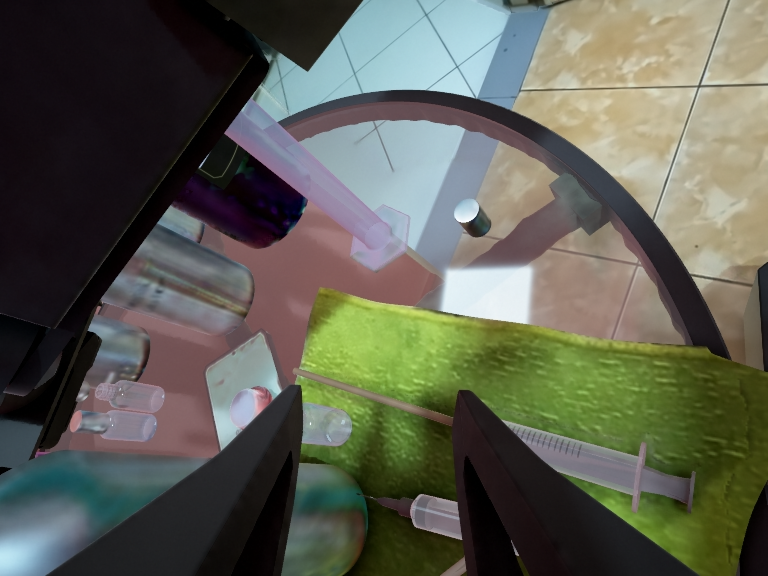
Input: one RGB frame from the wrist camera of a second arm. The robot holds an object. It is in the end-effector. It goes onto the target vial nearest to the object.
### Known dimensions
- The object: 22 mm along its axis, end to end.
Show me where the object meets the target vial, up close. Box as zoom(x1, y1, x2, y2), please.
zoom(50, 330, 150, 430)
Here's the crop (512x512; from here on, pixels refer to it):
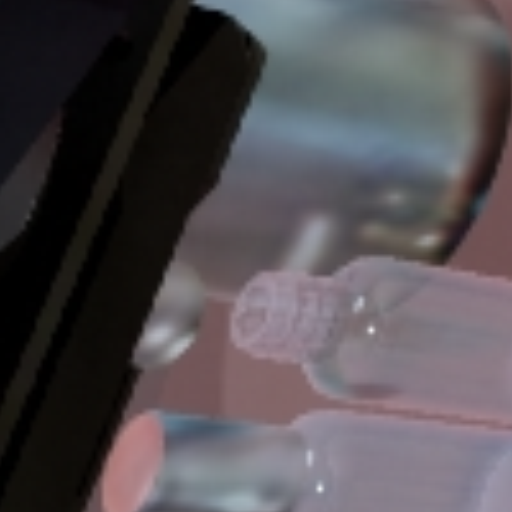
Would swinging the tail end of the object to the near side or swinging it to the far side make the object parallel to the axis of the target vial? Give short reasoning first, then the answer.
If it were straight, the object would be seen about 65° from end-on
It's seen about 45° from end-on
Its tail end leans 65 - 45 = 20° to the near side, so its leading end points to the far side
So: Far side
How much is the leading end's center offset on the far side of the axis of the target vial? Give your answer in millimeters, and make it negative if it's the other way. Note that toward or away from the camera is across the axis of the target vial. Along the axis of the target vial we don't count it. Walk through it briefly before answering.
Leading end at (156, 314), target vial at (253, 310)
Gap along the axis ≈ 16.9 mm
Pushed straight on, it lands at (268, 332)
Its miss has a component of 20.8 px to the near side
Scale that way ≈ 3.28 px/mm
Offset = 20.8 / 3.28 = 6.3 mm
So: -6.3
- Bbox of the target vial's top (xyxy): [230, 271, 276, 350]
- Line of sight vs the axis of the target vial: 63°
